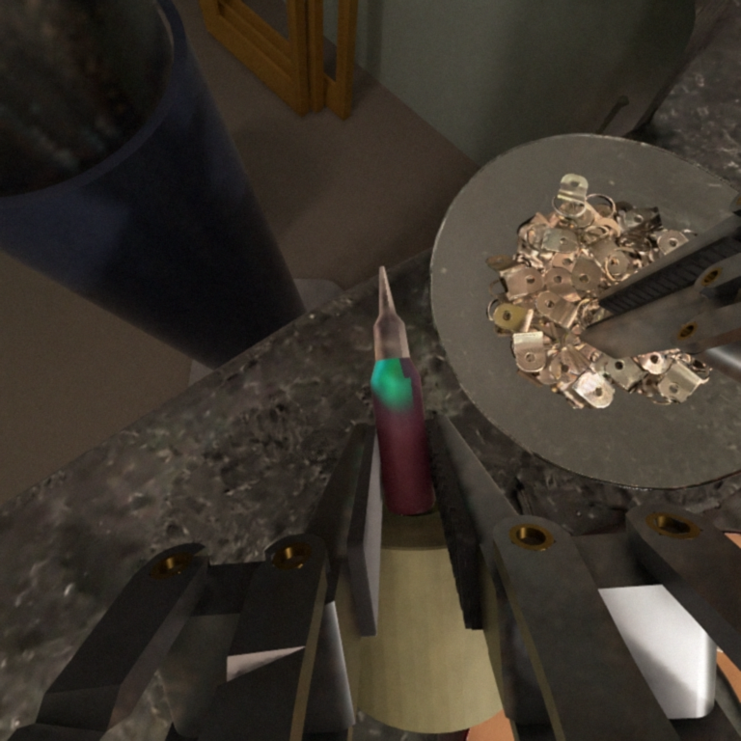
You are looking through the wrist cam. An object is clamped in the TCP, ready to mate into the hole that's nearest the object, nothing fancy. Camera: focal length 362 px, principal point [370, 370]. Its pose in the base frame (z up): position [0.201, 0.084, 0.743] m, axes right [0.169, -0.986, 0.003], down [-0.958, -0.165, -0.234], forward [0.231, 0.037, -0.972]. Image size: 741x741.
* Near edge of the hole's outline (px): [415, 516]

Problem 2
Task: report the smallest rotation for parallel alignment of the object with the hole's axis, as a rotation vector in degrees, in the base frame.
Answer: [1, -1, -3]
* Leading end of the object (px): [410, 506]
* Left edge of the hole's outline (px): [387, 507]

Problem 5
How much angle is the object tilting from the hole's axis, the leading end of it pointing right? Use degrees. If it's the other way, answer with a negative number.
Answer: 3

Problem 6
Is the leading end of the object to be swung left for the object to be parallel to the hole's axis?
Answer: Yes

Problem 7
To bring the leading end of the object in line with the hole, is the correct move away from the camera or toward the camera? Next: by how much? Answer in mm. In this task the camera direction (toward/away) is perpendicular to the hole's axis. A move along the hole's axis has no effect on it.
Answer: Away, 9 mm
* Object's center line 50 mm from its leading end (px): [393, 362]
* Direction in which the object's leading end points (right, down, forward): [0.12, 0.99, -0.04]
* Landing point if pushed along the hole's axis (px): [410, 515]
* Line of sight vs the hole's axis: 71 deg
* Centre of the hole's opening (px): [414, 506]
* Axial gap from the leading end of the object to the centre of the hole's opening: 3 mm
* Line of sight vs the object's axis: 71 deg
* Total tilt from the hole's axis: 3 deg
